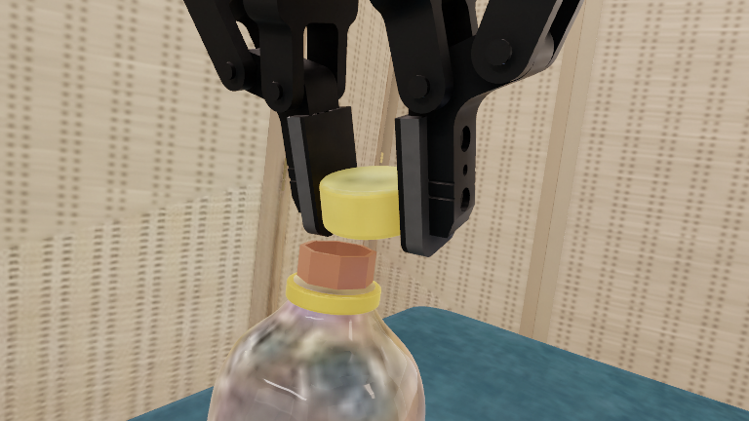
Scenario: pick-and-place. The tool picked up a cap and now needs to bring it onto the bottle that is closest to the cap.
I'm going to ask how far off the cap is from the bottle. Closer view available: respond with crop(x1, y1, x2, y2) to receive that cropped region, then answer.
crop(280, 100, 530, 350)
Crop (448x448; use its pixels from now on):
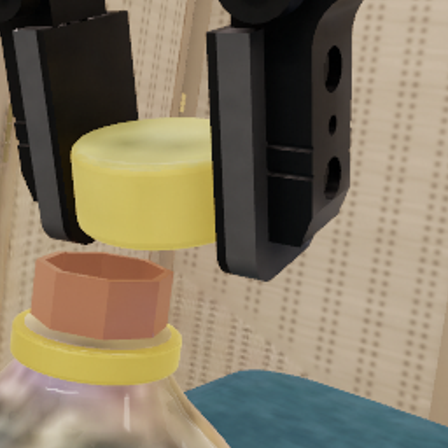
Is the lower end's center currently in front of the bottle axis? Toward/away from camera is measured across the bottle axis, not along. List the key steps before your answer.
Lower end at (166,217), bottle at (105,265)
Gap along the axis ≈ 10.6 mm
Pushed straight on, it lands at (158,280)
Its miss has a component of 8.5 px toward the viewer
Scale that way ≈ 1.24 px/mm
Offset = 8.5 / 1.24 = 6.9 mm
=> yes
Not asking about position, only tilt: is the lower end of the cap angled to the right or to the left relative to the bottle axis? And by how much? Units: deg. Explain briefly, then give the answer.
Lower end at (166,217)
10 mm back along its center line: (163,160)
If it were straight, that would be at (174,158)
The difference has a component of 10.9 px to the left
At about 6.14 px/mm, that's 10.9 / 6.14 = 1.8 mm
Its tail end leans asin(1.8 / 10) = 10° that way, so its lower end points to the right
=> right, 10°
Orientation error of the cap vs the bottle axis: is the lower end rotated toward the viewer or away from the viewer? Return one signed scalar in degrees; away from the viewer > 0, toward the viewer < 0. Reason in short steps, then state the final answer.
If it were straight, the cap would be seen about 82° from end-on
It's seen about 69° from end-on
Its tail end leans 82 - 69 = 13° toward the viewer, so its lower end points away from the viewer
=> 13
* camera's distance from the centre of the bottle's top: 14.1 cm
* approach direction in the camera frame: [-0.12, 0.99, 0.11]
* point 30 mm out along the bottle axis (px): (125,94)
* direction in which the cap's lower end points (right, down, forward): [0.05, 0.94, 0.34]
